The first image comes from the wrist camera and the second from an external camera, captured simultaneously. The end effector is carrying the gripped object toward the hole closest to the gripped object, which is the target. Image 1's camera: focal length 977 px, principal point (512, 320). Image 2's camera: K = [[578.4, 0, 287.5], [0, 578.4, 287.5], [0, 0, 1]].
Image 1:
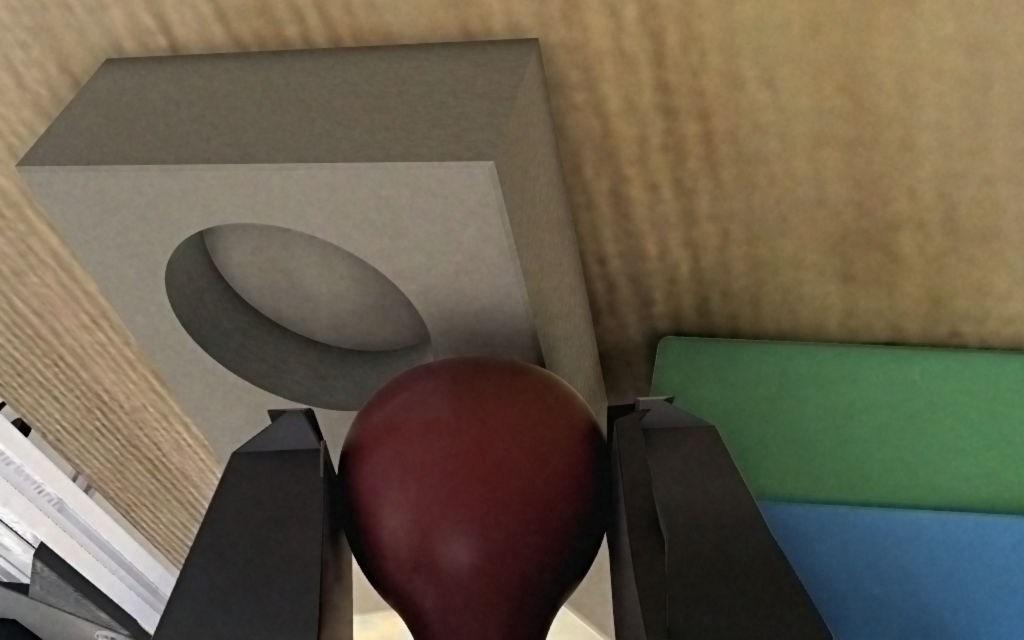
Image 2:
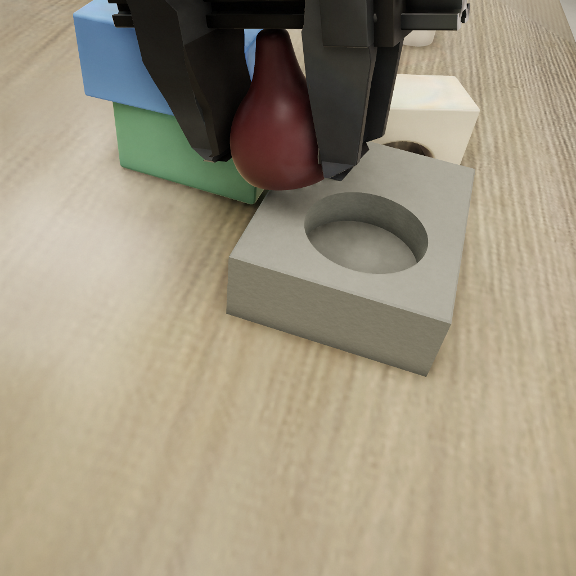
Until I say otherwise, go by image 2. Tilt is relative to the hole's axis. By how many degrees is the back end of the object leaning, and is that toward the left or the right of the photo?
14°, toward the left.
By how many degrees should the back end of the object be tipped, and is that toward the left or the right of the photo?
14°, toward the right.
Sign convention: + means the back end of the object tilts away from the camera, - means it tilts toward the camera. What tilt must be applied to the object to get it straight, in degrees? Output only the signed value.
-7
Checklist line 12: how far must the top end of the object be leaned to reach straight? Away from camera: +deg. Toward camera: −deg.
-7°
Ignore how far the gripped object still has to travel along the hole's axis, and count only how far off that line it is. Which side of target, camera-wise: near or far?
Far.
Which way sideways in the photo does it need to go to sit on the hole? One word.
right
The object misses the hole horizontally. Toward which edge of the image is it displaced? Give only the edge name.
left
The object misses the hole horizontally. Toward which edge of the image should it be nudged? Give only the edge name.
right
